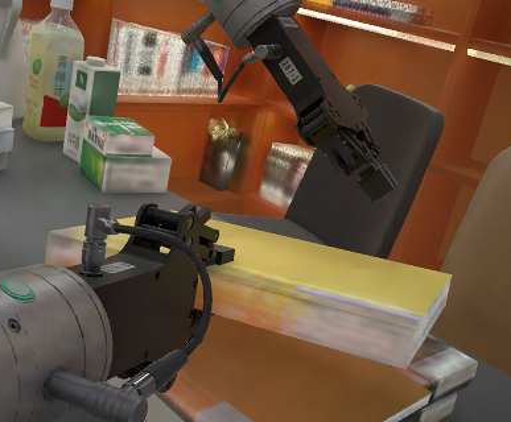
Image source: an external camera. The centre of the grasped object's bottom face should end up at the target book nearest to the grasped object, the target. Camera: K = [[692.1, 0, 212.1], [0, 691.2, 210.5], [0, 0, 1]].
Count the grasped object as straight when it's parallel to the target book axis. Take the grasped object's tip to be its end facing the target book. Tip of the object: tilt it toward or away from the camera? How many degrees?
Away, 9.5°

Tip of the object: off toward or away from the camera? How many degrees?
Toward, 9.5°

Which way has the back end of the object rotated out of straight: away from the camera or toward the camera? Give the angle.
Away from the camera, 9.5°

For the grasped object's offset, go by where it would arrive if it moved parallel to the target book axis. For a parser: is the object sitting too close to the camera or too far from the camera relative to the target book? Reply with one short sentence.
It is too close to the camera.

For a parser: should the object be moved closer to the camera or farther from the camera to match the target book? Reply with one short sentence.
It should be moved farther from the camera.

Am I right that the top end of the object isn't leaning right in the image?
Yes

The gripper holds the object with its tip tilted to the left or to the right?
The tip is tilted to the right.

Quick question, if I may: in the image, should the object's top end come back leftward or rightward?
It should come back 3.6° rightward.

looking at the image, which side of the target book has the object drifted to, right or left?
right
